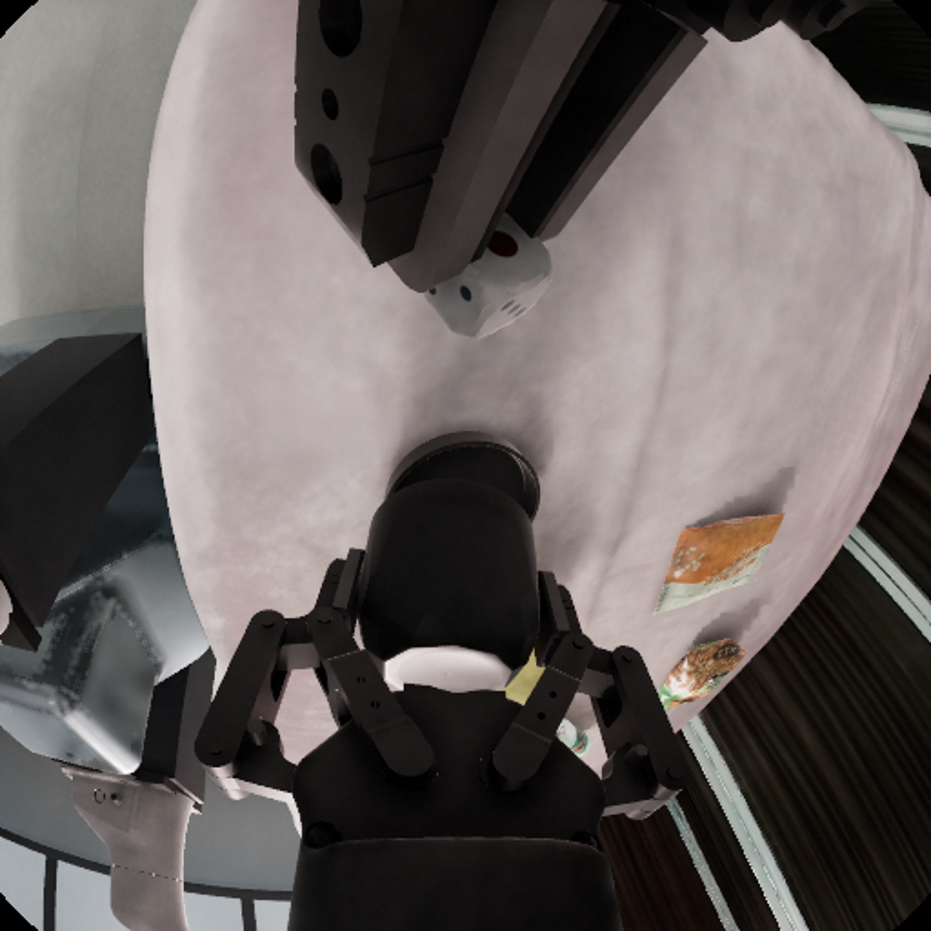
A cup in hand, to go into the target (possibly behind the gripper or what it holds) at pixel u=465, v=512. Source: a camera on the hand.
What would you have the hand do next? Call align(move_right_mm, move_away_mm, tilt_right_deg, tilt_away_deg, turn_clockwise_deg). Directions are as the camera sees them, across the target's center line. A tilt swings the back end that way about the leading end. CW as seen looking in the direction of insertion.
align(11.2, 6.8, 14, 1, 0)
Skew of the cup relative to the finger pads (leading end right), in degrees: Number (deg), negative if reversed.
0
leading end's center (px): (451, 543)
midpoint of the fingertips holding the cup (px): (449, 575)
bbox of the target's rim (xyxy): [388, 445, 536, 565]
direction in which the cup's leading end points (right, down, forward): [0.00, -0.59, 0.81]
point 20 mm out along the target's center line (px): (474, 537)
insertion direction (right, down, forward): [-0.23, -0.53, 0.81]
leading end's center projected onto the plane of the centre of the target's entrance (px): (440, 509)
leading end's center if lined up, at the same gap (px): (477, 545)
